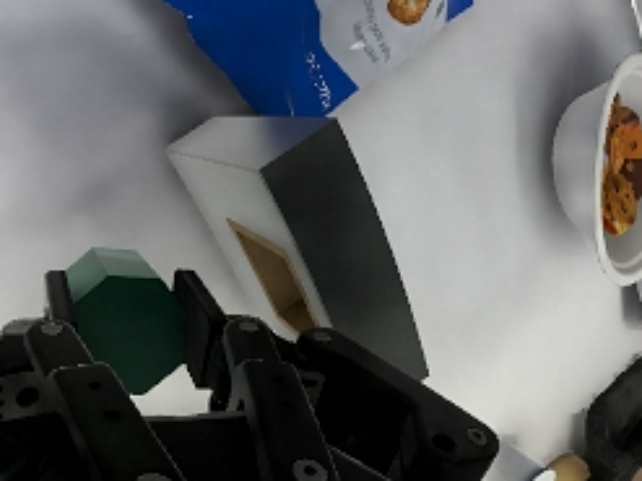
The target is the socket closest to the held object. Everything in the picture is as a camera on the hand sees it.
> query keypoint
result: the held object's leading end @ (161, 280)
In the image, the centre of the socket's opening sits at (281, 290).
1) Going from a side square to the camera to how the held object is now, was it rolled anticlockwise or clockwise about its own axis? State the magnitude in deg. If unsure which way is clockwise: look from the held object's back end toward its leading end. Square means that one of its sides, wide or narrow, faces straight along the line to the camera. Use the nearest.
21° clockwise

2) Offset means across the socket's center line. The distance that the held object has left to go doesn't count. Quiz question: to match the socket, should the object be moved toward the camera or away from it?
Away from it

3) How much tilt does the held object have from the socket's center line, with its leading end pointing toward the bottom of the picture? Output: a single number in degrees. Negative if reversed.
-7

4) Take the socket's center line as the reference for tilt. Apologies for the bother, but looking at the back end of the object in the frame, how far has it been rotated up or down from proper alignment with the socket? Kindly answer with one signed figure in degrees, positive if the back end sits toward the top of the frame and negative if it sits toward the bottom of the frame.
-7°

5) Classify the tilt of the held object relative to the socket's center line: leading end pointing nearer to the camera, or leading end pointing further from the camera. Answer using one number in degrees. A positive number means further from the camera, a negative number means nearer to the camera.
-2
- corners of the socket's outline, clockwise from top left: (234, 229), (284, 258), (329, 360), (278, 315)
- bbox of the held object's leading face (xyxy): [132, 246, 195, 320]
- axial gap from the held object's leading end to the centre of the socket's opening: 36.0 mm
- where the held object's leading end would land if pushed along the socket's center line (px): (252, 220)
